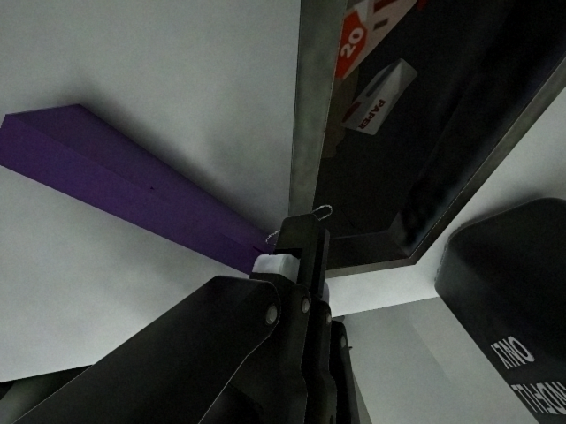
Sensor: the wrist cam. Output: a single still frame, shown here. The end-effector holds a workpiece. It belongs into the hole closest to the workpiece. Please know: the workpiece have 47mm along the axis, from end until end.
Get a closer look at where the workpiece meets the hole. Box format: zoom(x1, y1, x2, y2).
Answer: zoom(210, 210, 310, 310)
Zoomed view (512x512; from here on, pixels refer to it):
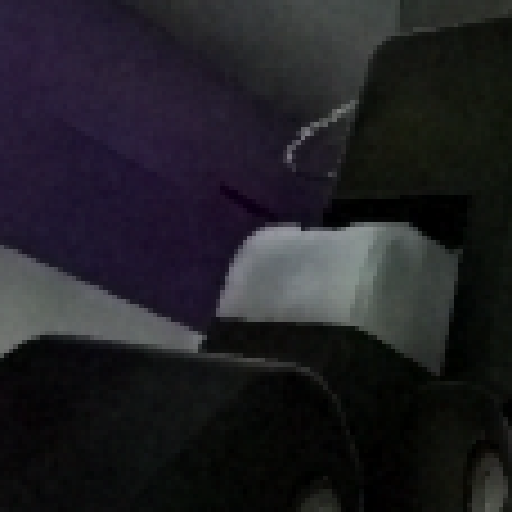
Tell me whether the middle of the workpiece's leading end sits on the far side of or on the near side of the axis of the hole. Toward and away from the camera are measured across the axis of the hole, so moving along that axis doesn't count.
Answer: far side
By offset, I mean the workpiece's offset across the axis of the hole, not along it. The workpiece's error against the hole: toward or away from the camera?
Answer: Away
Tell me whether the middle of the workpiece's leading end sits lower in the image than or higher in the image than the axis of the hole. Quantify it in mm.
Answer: 0 mm
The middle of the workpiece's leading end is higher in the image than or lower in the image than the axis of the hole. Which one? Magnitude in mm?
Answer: 0 mm
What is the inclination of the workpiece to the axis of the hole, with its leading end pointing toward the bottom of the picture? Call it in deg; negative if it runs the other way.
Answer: -6
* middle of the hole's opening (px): (250, 205)
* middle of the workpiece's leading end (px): (292, 172)
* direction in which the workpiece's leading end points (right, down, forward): [-0.83, 0.49, 0.28]
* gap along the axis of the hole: 6 mm
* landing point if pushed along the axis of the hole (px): (256, 198)
